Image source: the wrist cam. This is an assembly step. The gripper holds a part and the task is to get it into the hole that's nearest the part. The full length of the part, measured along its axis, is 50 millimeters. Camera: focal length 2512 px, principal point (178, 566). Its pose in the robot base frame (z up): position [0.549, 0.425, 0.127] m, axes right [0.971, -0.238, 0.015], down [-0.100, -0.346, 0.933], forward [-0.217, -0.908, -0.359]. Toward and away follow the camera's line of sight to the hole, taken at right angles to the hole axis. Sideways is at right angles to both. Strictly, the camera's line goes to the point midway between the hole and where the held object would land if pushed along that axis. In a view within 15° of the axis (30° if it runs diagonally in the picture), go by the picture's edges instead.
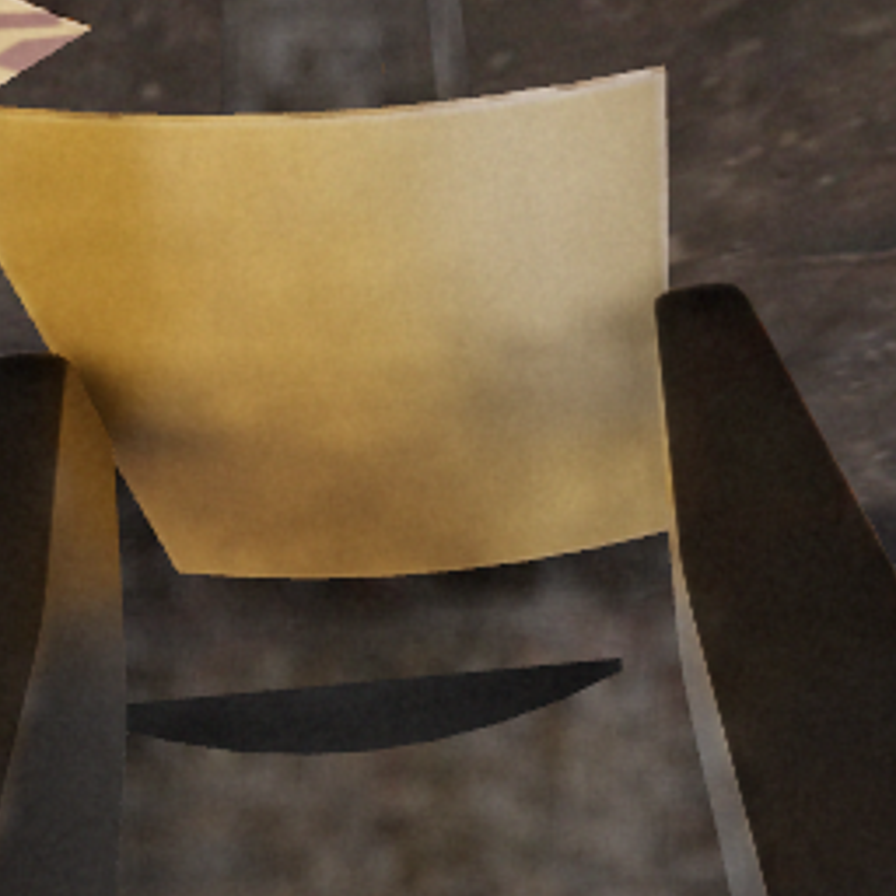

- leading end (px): (424, 564)
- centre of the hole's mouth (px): (353, 717)
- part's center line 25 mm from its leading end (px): (340, 366)
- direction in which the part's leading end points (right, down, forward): [0.24, 0.37, 0.90]
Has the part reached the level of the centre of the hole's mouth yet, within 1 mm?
no
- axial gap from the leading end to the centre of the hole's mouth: 6.2 mm
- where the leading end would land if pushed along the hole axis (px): (440, 601)
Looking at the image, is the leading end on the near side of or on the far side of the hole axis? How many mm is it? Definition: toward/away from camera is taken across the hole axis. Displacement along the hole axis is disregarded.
4.0 mm to the far side
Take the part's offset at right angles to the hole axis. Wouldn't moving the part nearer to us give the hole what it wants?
Yes
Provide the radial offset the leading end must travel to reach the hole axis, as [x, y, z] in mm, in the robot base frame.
[-5.4, 0.0, 6.6]
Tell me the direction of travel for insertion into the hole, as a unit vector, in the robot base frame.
[0.00, -1.00, 0.00]
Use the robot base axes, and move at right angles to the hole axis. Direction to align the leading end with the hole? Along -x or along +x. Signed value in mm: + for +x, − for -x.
-5.4
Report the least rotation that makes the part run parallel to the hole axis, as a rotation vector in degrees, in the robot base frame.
[1, 0, 0]
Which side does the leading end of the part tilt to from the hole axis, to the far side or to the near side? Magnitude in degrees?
1.5° to the near side
